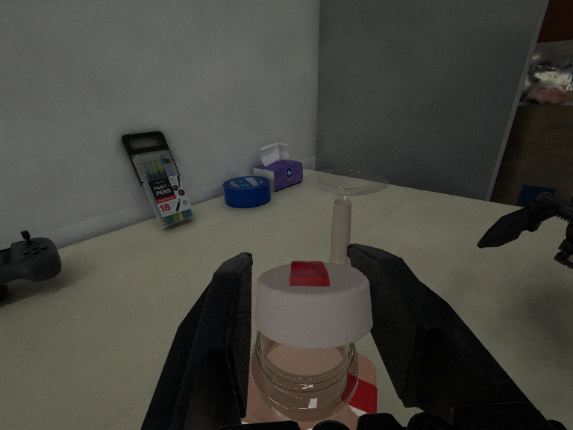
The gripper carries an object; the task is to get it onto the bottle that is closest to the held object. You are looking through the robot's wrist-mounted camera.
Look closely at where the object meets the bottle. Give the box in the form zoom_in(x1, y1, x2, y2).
zoom_in(220, 230, 420, 430)
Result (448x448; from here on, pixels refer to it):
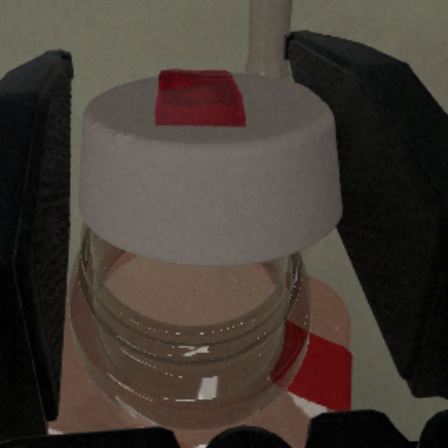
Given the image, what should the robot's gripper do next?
Swing the object's rear end 20° towards the camera, pivoting on its lower end. Move the object 3.2 mm left. Then slide it straight on.
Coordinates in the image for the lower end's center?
(208, 193)
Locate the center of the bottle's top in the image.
(188, 229)
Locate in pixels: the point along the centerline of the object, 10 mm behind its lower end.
(206, 130)
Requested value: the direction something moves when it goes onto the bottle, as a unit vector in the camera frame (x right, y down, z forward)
[0.03, 0.91, 0.40]
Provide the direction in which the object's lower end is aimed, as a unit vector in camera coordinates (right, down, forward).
[0.04, 1.00, 0.07]
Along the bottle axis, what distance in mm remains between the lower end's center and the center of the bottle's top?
8.4 mm
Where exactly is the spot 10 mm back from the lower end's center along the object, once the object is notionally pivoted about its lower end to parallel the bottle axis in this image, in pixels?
(209, 142)
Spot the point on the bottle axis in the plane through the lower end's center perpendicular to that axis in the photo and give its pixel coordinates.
(188, 190)
